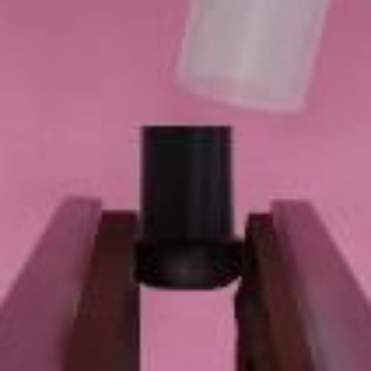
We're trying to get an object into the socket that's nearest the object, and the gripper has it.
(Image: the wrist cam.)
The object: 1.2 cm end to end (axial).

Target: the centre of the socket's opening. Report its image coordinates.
(239, 91)
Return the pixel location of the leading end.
(186, 125)
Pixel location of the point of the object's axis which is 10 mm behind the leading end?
(187, 257)
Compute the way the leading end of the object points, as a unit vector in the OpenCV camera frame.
[0.00, -0.99, -0.15]
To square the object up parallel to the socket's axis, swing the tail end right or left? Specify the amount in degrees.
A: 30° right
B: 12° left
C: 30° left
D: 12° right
B
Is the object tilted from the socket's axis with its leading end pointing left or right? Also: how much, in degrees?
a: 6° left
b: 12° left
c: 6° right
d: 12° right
b
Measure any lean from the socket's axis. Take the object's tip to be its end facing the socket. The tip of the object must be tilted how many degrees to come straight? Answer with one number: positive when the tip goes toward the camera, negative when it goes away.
+14°
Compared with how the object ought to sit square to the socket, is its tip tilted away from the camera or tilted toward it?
Away from the camera
